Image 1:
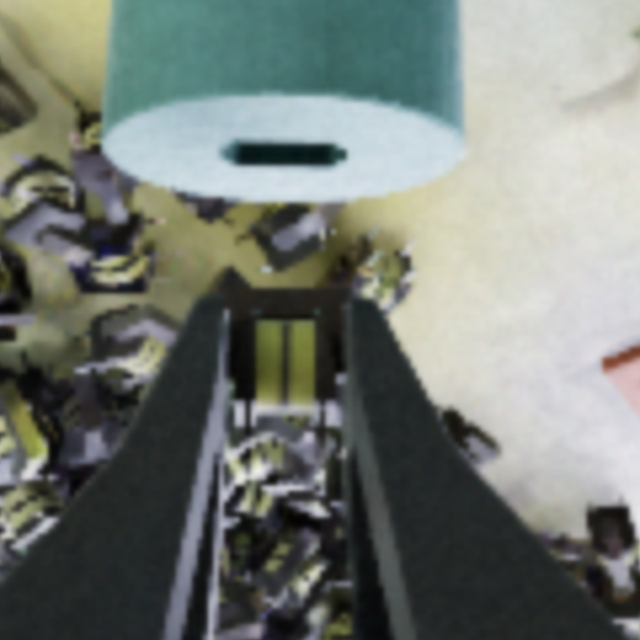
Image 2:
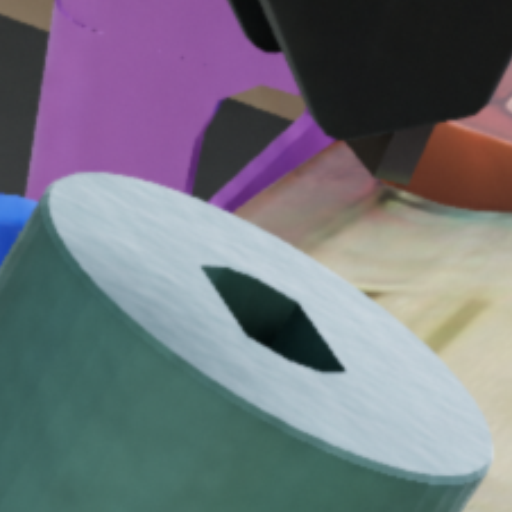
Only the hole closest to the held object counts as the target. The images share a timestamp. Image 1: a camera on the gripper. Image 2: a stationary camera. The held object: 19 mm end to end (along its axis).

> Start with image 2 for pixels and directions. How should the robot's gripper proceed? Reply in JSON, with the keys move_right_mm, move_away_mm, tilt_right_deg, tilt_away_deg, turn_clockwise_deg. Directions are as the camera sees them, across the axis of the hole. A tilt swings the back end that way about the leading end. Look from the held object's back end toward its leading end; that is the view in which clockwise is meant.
{"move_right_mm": 2.0, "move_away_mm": 0.5, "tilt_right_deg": 7, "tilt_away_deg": 4, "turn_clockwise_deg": 0}
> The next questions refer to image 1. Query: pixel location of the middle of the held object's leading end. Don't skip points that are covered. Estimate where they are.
(286, 292)
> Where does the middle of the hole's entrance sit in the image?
(283, 154)
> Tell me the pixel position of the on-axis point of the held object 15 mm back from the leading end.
(284, 419)
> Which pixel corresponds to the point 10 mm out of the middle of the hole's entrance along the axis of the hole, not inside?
(281, 233)
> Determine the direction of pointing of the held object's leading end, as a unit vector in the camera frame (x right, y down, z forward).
[-0.01, -0.86, 0.50]
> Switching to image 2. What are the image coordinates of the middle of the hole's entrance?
(273, 318)
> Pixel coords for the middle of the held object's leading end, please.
(356, 139)
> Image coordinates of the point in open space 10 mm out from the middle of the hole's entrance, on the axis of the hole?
(332, 223)
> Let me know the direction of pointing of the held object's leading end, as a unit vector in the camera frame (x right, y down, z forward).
[-0.39, 0.88, 0.26]
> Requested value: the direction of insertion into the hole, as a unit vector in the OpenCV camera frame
[-0.51, 0.84, 0.20]
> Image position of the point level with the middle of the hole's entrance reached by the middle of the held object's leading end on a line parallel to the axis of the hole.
(252, 307)
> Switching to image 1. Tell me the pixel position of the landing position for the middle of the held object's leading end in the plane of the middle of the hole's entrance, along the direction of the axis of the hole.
(289, 150)
